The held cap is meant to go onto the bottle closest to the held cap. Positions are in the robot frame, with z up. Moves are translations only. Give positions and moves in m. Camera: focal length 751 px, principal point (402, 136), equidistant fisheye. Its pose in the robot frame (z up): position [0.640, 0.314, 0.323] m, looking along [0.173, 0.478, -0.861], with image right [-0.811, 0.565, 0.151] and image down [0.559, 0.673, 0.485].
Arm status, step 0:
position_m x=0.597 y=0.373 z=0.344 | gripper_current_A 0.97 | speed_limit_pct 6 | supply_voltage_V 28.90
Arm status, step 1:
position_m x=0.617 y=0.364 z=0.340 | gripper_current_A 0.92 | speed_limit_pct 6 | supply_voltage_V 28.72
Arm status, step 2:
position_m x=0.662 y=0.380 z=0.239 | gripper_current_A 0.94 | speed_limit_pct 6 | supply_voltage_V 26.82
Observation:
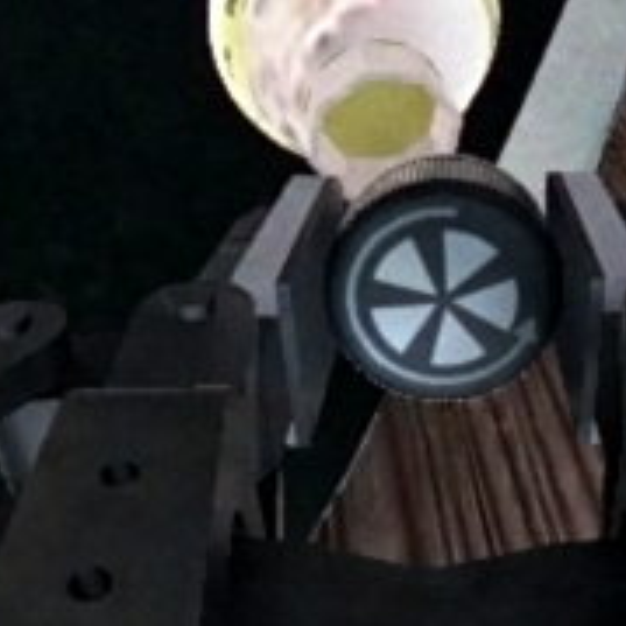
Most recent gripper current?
0.94 A
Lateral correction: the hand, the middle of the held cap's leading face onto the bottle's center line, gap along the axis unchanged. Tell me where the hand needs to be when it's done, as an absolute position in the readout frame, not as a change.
x=0.662 y=0.370 z=0.239
